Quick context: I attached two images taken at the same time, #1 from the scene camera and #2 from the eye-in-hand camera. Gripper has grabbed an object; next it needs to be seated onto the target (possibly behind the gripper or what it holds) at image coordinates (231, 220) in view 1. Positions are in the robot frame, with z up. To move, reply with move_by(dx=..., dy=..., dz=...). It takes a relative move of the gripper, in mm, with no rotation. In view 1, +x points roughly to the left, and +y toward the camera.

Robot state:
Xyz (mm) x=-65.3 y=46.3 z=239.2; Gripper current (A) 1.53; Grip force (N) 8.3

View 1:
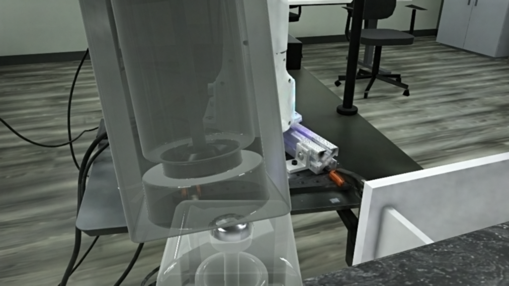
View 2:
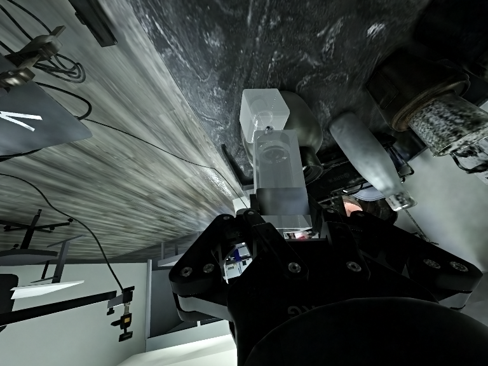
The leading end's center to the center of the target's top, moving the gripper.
move_by(dx=-7.0, dy=-3.3, dz=-9.7)
